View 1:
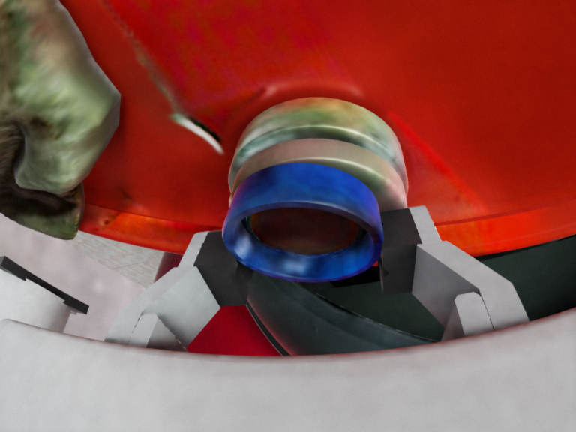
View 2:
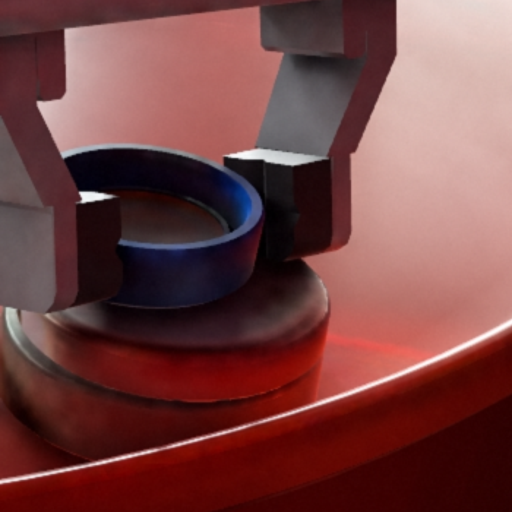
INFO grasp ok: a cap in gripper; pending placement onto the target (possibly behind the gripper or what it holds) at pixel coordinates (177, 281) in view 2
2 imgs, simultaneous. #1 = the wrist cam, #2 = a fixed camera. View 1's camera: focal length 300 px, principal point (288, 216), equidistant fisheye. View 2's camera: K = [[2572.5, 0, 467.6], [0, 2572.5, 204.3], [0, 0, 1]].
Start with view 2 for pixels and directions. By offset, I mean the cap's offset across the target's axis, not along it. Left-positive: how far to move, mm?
-7.2 mm

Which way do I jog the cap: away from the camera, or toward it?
toward

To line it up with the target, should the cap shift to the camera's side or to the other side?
the camera's side
